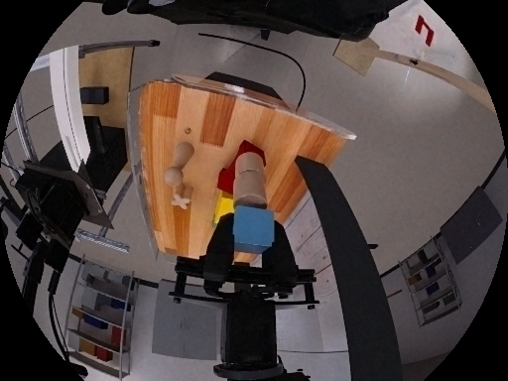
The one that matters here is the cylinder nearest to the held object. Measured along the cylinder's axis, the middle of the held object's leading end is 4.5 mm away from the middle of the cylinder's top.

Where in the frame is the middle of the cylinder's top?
[250, 207]
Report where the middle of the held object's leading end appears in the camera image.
[251, 215]
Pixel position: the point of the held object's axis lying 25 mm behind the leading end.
[249, 244]
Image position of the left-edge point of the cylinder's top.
[233, 208]
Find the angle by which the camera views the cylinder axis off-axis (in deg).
50 deg
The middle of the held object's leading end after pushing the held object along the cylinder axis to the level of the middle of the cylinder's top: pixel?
[250, 211]
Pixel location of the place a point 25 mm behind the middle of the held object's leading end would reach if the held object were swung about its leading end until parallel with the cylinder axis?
[252, 241]
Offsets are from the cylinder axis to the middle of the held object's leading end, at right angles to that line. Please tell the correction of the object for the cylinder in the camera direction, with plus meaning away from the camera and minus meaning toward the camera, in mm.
-5.4 mm
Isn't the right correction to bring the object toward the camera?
Yes
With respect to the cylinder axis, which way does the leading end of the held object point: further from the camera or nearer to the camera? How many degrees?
nearer, 12 deg
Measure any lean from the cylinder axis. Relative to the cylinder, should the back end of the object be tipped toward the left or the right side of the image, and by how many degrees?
Toward the right side, 7 degrees
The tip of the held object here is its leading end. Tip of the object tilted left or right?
Right
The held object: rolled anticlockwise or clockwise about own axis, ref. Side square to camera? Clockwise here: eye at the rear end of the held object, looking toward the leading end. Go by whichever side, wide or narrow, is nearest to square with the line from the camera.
clockwise
